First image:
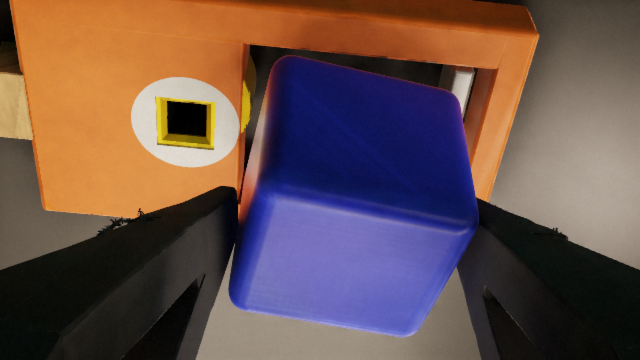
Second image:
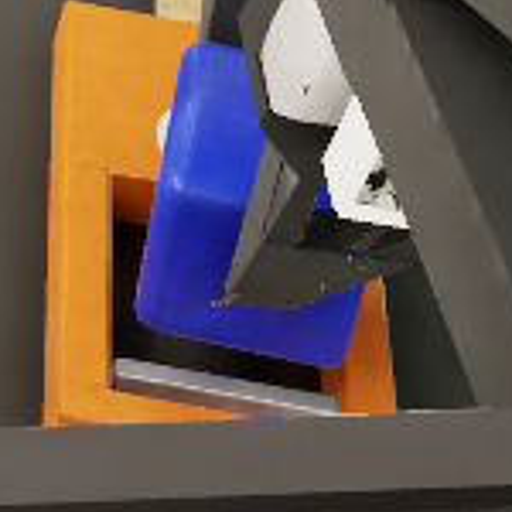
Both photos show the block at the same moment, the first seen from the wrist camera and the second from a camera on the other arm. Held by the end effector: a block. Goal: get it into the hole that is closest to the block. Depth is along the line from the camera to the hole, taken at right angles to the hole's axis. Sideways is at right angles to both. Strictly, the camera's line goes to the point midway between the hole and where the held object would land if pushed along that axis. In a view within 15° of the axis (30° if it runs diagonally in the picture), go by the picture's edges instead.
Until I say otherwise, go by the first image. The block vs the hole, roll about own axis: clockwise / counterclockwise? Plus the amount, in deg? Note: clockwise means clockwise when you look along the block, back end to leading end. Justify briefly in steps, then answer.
Across its leading end, its midline runs from (262, 116) to (429, 151)
Matched to the hole, that would run from (261, 126) to (432, 142)
So it's rolled about 8° clockwise
Final answer: 8° clockwise
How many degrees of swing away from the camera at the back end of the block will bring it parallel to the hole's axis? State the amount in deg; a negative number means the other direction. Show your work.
Leading end at (347, 134)
30 mm back along its center line: (347, 232)
If it were straight, that would be at (347, 221)
The difference has a component of 11.3 px away from the camera
At about 3.81 px/mm, that's 11.3 / 3.81 = 3.0 mm
Its back end leans asin(3.0 / 30) = 6° that way, so its leading end points toward the camera
Final answer: -6
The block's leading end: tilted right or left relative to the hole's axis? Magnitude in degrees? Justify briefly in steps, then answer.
Leading end at (347, 134)
30 mm back along its center line: (347, 232)
If it were straight, that would be at (347, 221)
The difference has a component of 0.6 px left
At about 5.08 px/mm, that's 0.6 / 5.08 = 0.1 mm
Its back end leans asin(0.1 / 30) = 0° that way
Final answer: 0°
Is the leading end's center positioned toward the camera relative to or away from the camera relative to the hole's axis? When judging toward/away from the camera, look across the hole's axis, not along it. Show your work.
The first image: leading end at (347, 134), hole at (357, 140)
The second image: leading end at (248, 276), hole at (224, 295)
Let g be the gap along the axis, d the offset away from the first image's camera, and s the offset to the right in the first image
s ≈ -2.3 mm
In the first image it looks -1.5 mm out along the axis: 0.58 g + 0.82 d + 0.01 s = -1.5
In the second image it looks 5.1 mm out along the axis: 0.7 g - 0.29 d - 0.66 s = 5.1
Solving: g = 3.4 mm, d = -4.2 mm
Final answer: Toward
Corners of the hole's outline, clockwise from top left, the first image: (242, 43), (496, 69), (454, 223), (235, 203)
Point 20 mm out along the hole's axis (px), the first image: (358, 194)
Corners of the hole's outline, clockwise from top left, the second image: (109, 169), (330, 209), (350, 433), (108, 389)
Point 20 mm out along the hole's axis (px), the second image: (249, 224)
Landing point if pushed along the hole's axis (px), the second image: (244, 288)
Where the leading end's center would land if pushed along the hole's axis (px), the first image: (347, 125)
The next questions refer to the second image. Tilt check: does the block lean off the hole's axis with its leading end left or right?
Right
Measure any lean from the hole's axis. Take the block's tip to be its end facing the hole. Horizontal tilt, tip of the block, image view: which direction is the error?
Right
